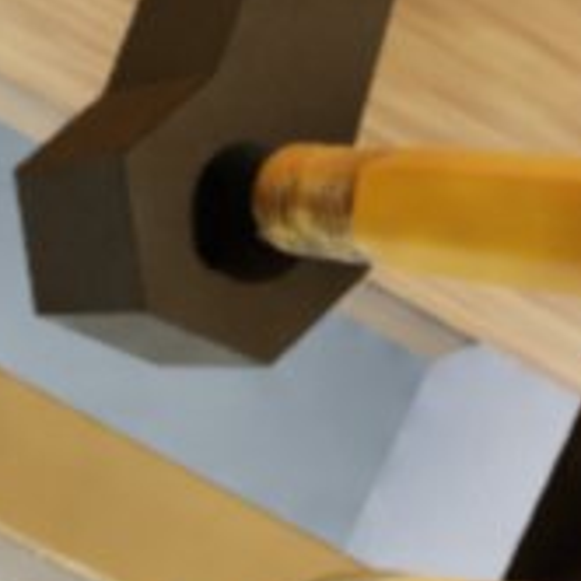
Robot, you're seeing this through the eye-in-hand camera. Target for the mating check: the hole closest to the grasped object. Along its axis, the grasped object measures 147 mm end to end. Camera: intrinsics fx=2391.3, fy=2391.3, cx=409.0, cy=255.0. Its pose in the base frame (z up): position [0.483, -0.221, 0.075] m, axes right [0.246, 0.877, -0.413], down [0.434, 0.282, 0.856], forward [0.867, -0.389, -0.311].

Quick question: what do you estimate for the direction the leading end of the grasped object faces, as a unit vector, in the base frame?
[0.59, -0.80, -0.11]
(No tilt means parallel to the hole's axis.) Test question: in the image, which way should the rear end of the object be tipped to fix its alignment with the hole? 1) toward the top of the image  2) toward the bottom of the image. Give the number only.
1
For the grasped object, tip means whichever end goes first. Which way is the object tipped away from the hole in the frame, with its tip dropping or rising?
rising
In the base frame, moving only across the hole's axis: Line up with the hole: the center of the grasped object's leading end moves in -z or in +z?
-z
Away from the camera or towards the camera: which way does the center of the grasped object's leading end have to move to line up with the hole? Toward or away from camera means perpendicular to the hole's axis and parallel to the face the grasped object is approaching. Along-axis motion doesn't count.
Away
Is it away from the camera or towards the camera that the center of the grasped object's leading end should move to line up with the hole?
Away
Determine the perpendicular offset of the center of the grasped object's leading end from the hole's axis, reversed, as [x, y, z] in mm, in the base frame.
[3.5, 2.6, -2.4]
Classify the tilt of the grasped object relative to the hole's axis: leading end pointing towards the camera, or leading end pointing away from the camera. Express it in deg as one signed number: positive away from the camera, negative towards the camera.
3.8
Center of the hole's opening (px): (251, 214)
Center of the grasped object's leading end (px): (298, 200)
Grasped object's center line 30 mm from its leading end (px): (552, 225)
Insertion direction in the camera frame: [-0.56, 0.03, 0.83]
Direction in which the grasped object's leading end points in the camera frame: [-0.51, -0.07, 0.86]
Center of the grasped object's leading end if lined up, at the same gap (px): (361, 204)
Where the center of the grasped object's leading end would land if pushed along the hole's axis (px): (191, 210)
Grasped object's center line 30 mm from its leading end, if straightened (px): (578, 173)
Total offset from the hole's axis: 5.0 mm
